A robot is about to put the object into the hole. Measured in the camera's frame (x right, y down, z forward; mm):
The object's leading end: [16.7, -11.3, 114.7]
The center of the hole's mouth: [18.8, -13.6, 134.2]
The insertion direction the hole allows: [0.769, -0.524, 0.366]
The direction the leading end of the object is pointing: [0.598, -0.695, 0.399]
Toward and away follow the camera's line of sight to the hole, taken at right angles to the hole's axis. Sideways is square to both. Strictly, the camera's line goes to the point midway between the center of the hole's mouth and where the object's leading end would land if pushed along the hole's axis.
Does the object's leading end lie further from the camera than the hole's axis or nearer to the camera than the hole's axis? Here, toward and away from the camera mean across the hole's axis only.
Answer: Nearer

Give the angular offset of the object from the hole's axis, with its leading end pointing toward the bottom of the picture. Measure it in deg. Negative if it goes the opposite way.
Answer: -14

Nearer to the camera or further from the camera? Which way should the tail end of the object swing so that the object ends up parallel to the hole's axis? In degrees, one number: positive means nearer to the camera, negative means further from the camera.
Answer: -3
